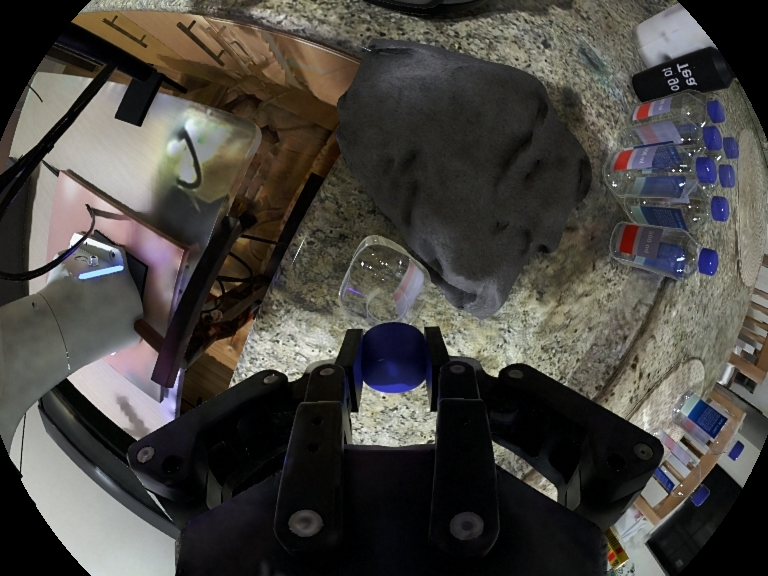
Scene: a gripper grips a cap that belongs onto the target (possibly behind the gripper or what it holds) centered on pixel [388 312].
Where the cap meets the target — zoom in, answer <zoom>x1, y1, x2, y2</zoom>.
<zoom>320, 260, 460, 400</zoom>
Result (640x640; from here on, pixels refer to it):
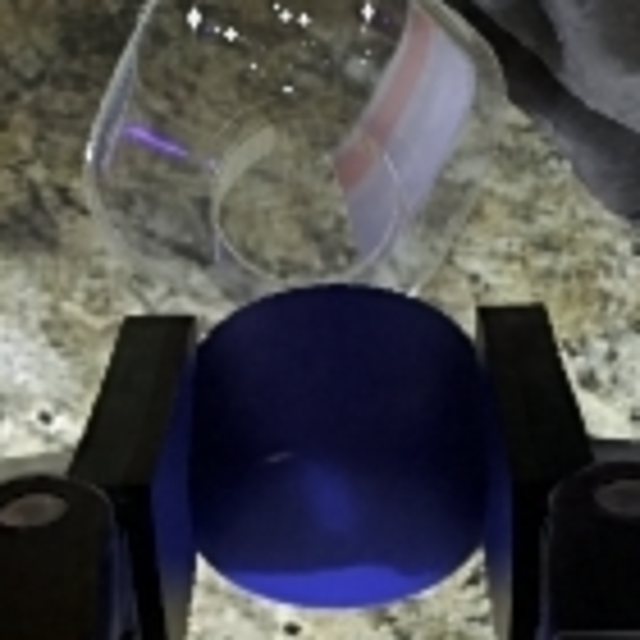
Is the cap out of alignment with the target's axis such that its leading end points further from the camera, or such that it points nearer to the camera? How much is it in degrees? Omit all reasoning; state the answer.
22.0° nearer
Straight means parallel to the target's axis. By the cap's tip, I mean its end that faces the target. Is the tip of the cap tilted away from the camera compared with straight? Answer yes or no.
no
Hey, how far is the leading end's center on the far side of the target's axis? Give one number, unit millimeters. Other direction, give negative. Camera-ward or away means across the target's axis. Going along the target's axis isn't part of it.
+6.2
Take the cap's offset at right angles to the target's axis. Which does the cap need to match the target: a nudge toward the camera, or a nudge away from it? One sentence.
It needs a nudge toward the camera.
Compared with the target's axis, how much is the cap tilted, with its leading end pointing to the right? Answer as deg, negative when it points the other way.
+6.0
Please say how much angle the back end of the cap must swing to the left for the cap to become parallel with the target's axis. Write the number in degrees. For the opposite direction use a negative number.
-6.0
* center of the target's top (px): (314, 240)
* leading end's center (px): (335, 387)
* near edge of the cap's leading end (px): (310, 282)
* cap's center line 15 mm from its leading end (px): (338, 501)
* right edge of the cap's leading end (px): (483, 373)
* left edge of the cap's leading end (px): (190, 400)
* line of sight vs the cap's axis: 48.3°
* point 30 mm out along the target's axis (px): (331, 334)
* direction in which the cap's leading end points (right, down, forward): [0.00, -0.60, 0.80]
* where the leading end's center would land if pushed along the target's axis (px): (318, 286)
